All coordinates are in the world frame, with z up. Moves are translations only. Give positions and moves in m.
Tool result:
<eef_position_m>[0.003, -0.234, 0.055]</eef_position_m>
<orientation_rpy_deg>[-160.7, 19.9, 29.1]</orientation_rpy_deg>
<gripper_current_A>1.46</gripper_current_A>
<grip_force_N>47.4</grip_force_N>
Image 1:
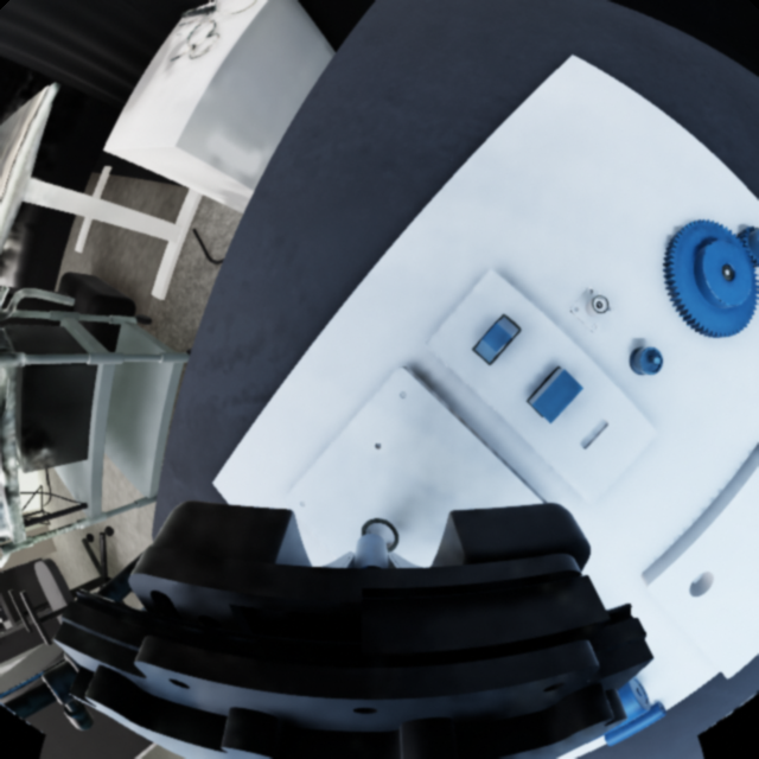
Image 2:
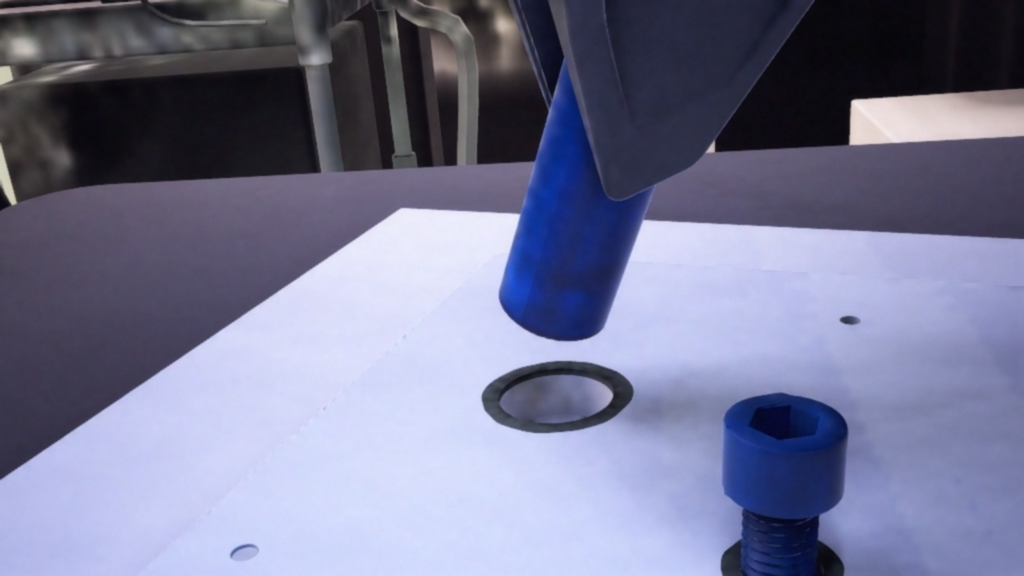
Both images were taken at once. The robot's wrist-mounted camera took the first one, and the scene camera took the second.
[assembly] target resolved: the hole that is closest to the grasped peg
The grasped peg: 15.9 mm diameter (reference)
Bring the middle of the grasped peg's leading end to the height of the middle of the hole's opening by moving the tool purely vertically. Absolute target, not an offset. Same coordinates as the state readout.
[0.003, -0.234, 0.041]
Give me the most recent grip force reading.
47.4 N
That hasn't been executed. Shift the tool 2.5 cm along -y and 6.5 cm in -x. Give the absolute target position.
[-0.062, -0.259, 0.055]
